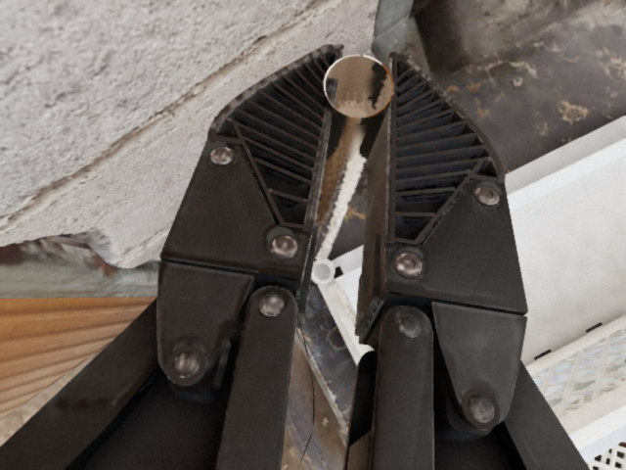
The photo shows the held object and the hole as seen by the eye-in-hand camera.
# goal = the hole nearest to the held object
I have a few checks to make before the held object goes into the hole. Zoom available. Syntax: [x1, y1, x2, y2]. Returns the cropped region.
[270, 200, 370, 300]
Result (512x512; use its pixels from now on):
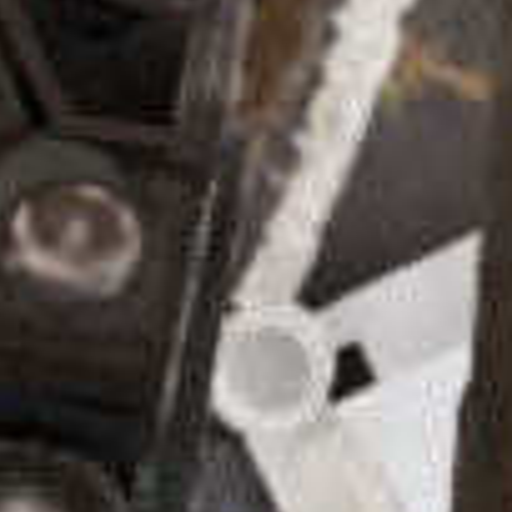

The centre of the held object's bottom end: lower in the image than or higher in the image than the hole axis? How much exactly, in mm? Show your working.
Leading end at [258, 259], hole at [272, 361]
Gap along the axis ≈ 25.9 mm
Pushed straight in, it lands at [253, 278]
Its miss has a component of 83.6 px up in the image
Scale that way ≈ 6.12 px/mm
Offset = 83.6 / 6.12 = 13.7 mm
So: Higher, 13.7 mm

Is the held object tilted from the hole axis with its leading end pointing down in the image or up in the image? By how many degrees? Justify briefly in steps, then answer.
Leading end at [258, 259]
50 mm back along its center line: [272, 198]
If it were straight, that would be at [271, 212]
The difference has a component of 13.9 px up in the image
At about 7.75 px/mm, that's 13.9 / 7.75 = 1.8 mm
Its tail end leans asin(1.8 / 50) = 2° that way, so its leading end points down in the image
So: Down, 2°
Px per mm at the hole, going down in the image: 6.2
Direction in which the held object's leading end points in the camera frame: [-0.02, 0.19, 0.98]
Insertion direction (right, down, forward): [-0.01, 0.16, 0.99]
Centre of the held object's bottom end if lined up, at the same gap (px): [278, 349]
